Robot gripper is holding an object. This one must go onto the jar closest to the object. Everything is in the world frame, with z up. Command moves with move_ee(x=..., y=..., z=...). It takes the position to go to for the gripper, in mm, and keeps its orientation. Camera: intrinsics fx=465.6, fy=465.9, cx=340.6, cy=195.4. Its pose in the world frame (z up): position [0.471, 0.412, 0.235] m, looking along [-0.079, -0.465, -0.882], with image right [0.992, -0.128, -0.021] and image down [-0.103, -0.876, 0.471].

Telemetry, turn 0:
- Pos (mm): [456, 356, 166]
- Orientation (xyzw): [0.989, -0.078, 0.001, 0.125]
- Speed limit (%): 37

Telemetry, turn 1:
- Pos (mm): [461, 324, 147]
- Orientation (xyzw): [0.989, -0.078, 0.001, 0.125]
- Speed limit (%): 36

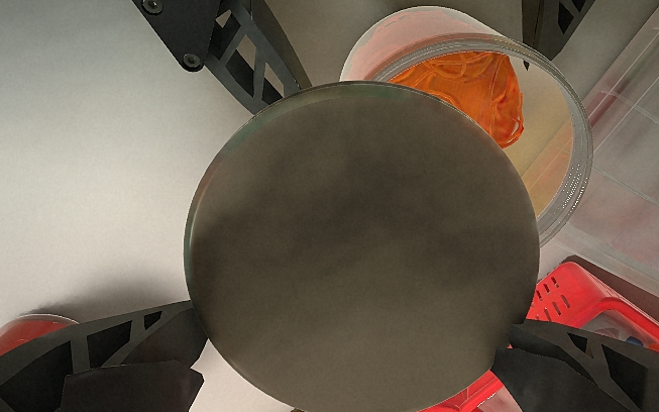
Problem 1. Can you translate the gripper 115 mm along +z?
move_ee(x=461, y=324, z=262)

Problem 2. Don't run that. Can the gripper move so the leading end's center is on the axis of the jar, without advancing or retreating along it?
move_ee(x=494, y=322, z=147)

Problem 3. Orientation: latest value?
[0.989, -0.078, 0.001, 0.125]

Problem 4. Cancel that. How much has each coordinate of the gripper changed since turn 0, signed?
[5, -32, -19]
